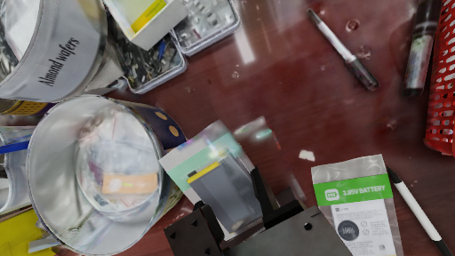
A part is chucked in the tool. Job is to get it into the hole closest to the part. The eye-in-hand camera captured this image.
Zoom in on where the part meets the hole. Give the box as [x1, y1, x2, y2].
[140, 66, 330, 256]
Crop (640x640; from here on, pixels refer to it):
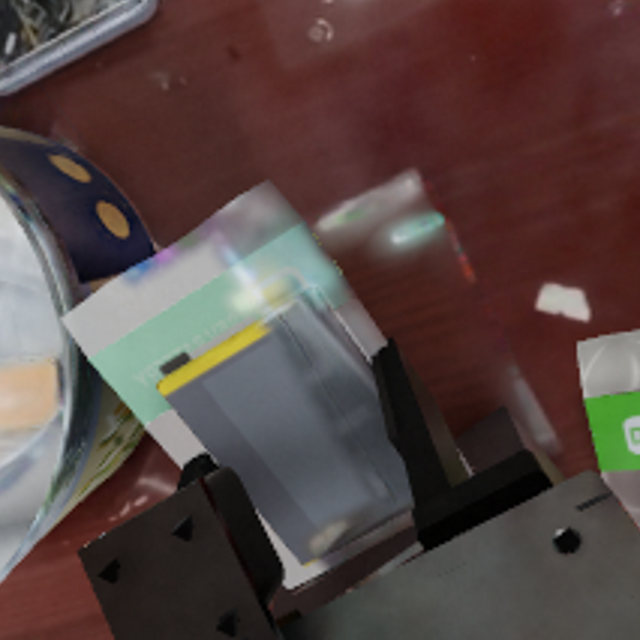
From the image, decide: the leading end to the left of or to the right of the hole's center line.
Right
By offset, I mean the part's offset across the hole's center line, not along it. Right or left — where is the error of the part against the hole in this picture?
Right
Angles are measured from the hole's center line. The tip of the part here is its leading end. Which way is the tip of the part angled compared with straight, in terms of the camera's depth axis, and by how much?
Away from the camera, 17°
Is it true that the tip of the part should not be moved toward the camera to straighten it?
No
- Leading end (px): [385, 541]
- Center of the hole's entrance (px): [378, 574]
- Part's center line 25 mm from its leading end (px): [346, 492]
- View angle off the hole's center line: 67°
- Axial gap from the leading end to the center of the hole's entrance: 6.3 mm
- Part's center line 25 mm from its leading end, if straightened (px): [340, 484]
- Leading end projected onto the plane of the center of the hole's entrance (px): [396, 555]
